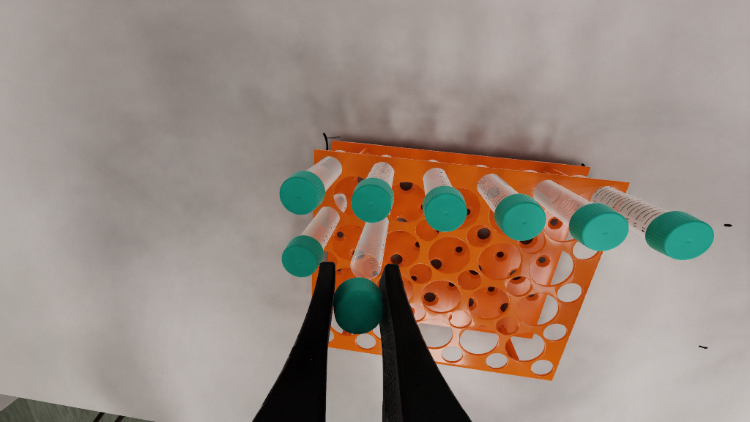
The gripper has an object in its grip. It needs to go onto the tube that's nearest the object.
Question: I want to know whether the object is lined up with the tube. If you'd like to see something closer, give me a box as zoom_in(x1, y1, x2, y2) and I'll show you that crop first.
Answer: zoom_in(310, 220, 420, 330)
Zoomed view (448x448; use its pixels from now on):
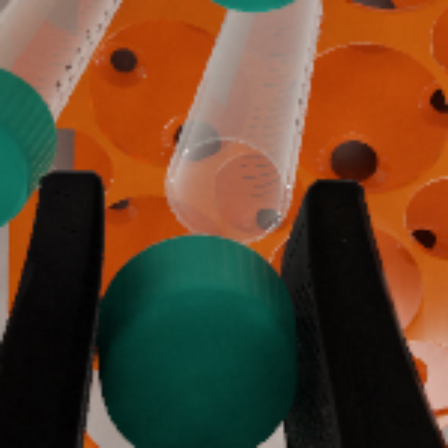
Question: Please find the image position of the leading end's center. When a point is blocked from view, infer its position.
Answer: (195, 325)
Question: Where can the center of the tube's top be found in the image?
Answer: (228, 189)
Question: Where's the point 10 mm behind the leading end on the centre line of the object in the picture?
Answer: (200, 373)
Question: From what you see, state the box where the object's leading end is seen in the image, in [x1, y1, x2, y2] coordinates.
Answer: [95, 233, 293, 415]
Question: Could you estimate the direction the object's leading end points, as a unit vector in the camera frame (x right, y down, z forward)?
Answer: [-0.10, -0.19, 0.98]
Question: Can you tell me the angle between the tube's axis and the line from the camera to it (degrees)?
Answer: 31 degrees
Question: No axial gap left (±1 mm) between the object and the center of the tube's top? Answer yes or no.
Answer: no
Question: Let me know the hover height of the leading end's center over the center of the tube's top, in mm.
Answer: 28.4 mm
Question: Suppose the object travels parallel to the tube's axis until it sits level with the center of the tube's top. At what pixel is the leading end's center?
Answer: (230, 190)
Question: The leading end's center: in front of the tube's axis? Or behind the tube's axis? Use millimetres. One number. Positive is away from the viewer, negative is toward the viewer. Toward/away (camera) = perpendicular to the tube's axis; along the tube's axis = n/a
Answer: 0.1
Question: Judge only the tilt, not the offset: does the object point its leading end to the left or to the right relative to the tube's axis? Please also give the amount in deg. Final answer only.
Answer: left, 10 degrees
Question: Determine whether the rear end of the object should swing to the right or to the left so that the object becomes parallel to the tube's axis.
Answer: left
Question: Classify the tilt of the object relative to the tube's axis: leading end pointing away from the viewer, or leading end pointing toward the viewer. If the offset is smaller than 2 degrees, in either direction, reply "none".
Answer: away
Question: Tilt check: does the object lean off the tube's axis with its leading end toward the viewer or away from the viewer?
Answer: away
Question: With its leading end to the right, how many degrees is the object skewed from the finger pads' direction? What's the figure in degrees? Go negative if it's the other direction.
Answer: 0
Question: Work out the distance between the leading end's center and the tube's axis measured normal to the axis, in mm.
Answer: 0.3 mm
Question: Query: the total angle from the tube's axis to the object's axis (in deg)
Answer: 15 degrees
